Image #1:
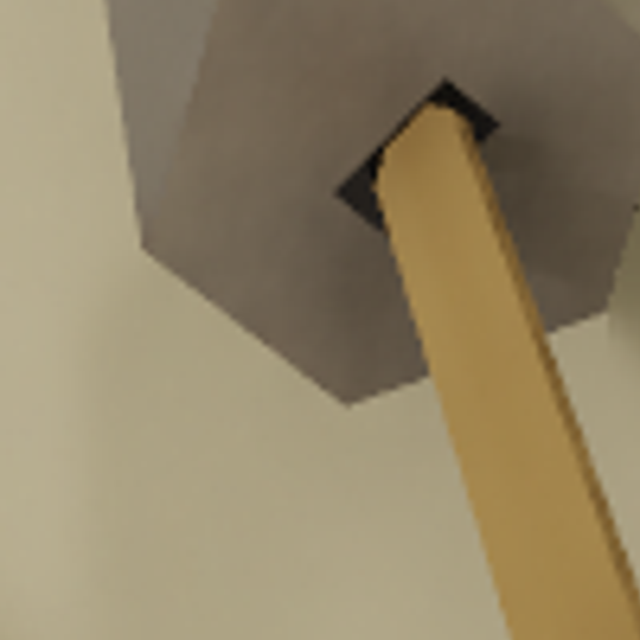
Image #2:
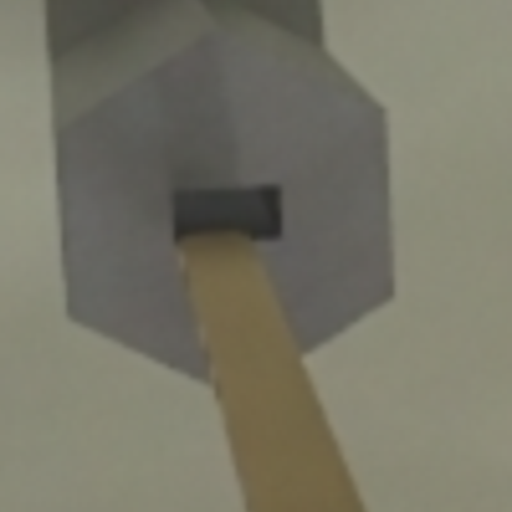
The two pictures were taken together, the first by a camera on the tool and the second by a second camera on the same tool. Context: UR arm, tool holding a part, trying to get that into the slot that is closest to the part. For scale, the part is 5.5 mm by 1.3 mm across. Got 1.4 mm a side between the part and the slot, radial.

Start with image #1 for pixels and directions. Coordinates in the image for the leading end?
(414, 134)
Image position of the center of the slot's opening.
(417, 158)
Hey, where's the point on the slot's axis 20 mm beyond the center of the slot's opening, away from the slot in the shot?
(483, 365)
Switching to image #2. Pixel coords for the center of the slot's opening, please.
(227, 215)
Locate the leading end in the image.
(212, 241)
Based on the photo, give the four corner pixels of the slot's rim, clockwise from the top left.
(171, 191), (279, 185), (282, 238), (174, 244)
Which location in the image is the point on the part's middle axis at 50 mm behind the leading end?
(252, 356)
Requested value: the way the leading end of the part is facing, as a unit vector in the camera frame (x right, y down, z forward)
[-0.11, -0.21, 0.97]
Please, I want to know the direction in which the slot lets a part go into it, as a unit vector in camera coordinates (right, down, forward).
[-0.11, -0.20, 0.97]
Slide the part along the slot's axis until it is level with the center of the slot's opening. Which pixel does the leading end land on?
(211, 238)
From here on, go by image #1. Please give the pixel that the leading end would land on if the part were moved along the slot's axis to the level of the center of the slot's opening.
(410, 121)
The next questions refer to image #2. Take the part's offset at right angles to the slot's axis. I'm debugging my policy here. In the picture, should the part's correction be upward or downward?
Upward
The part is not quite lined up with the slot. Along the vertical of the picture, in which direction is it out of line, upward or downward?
Downward
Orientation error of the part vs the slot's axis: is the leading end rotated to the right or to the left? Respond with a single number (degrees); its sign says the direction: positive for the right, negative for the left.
0
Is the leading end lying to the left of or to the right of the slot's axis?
Left
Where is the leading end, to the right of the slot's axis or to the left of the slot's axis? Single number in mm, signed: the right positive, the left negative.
-1
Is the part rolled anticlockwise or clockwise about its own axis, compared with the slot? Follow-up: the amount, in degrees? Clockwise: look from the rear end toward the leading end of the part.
0°
